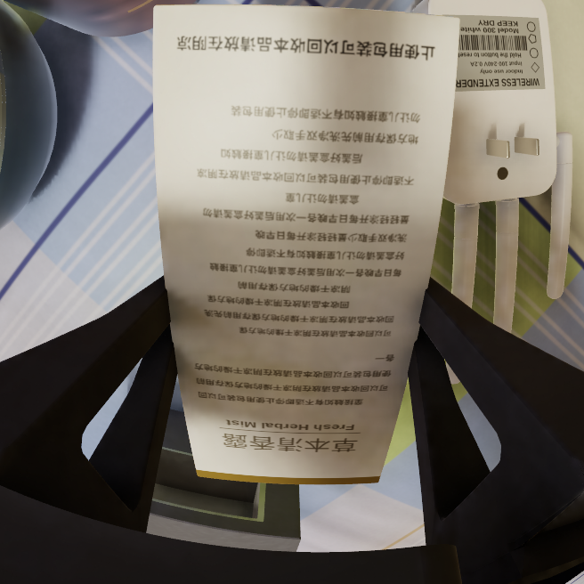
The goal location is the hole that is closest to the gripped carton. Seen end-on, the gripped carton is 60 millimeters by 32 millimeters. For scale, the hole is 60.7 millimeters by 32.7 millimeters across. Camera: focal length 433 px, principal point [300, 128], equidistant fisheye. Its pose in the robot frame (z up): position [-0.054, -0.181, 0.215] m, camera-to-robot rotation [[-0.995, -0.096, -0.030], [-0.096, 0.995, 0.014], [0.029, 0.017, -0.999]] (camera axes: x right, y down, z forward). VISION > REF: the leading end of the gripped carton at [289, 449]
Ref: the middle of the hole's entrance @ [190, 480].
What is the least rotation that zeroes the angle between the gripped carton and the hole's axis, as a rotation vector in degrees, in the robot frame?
[11, -1, -8]
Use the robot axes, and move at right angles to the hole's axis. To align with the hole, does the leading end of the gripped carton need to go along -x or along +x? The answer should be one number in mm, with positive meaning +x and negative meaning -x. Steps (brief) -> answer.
Move right ≈ -35.6 mm, along [-1.00, 0.08, 0.02]
Move to the far side ≈ 16.4 mm, along [-0.02, 0.00, -1.00]
x: -35.6 × -1.0 + 16.4 × -0.02 = 35.3 mm
=> 35.3
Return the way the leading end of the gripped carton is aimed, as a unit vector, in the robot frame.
[-0.06, 0.98, -0.19]
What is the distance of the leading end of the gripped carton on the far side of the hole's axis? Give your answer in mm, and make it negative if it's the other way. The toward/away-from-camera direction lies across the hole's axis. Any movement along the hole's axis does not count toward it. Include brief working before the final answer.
Leading end at [289, 449], hole at [190, 480]
Gap along the axis ≈ 46.8 mm
Pushed straight in, it lands at [269, 521]
Its miss has a component of 26.7 px to the near side
Scale that way ≈ 1.63 px/mm
Offset = 26.7 / 1.63 = 16.4 mm
=> -16.4
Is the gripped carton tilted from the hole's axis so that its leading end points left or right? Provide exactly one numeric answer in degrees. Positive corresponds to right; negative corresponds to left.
8
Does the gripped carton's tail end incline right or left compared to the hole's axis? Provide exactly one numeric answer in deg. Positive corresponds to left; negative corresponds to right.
8
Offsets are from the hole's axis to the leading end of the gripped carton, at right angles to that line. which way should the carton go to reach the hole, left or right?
left
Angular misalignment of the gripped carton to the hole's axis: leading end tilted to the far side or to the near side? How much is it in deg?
11° to the far side
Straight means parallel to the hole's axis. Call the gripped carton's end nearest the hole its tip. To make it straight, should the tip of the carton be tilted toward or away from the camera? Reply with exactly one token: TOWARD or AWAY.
TOWARD
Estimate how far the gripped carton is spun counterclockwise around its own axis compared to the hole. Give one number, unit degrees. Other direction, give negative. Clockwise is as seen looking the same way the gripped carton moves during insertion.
0
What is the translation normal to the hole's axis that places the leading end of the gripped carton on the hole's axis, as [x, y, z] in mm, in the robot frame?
[35.2, -3.0, -17.0]
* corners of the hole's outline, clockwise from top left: [134, 441], [261, 468], [257, 518], [112, 486]
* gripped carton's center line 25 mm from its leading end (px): [290, 406]
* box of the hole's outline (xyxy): [112, 441, 261, 518]
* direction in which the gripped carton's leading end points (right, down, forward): [-0.04, 0.98, 0.20]
